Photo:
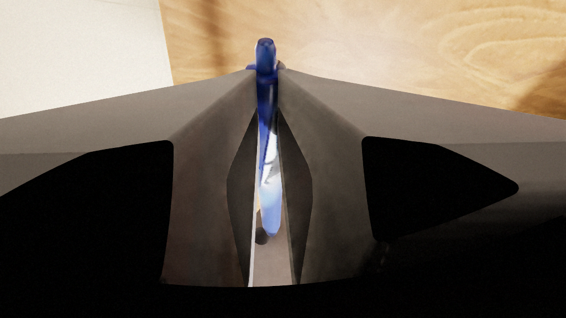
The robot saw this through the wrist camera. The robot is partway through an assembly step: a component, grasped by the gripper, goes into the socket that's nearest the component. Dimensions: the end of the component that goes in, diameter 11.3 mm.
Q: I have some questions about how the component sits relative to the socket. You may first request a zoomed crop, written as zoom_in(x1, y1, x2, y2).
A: zoom_in(230, 190, 330, 290)
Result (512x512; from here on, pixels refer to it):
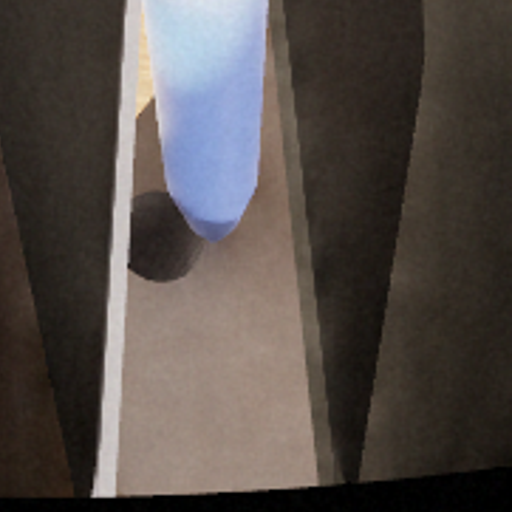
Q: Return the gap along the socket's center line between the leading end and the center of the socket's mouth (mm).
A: 1 mm
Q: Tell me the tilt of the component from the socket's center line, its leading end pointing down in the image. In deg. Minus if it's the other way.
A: -1.9
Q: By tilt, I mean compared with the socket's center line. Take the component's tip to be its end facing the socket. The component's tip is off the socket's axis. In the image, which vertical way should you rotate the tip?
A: Down
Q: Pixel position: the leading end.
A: [214, 233]
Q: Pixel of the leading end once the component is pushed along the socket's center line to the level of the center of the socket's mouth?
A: [213, 235]
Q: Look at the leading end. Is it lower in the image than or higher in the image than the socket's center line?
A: Higher
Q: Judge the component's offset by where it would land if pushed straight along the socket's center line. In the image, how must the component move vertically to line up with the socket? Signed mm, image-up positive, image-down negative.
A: -1 mm
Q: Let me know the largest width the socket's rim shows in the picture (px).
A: 95 px
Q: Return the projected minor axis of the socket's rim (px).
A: 89 px
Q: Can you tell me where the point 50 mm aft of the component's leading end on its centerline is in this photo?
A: [208, 66]
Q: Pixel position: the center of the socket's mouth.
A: [159, 235]
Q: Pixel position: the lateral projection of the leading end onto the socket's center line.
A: [160, 234]
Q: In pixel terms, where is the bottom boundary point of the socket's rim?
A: [157, 282]
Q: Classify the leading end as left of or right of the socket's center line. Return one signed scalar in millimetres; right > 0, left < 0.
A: +7
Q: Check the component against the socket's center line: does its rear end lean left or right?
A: Left
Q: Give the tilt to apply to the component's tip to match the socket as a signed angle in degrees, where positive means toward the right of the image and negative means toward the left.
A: -14.8°
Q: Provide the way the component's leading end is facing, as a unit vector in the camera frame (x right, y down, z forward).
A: [-0.02, 0.58, 0.81]
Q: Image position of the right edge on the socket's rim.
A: [205, 240]
